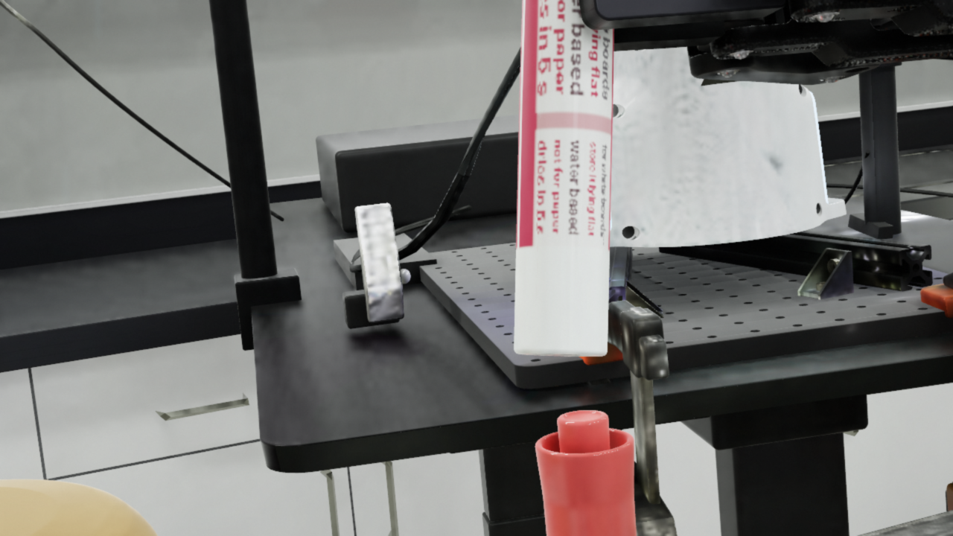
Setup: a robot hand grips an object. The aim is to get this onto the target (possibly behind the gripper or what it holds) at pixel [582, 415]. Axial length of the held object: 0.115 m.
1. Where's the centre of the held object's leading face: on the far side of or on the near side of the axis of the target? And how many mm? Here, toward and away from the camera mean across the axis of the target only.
near side, 7.8 mm

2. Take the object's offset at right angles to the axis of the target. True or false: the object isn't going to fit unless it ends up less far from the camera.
False

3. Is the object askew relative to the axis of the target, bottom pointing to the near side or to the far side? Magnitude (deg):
near side, 14°

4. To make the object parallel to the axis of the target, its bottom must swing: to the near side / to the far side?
far side

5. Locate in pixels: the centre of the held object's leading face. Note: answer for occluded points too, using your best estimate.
[560, 355]

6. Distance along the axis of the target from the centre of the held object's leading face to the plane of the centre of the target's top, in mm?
13.7 mm

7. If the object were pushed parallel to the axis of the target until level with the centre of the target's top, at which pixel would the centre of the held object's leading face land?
[566, 428]
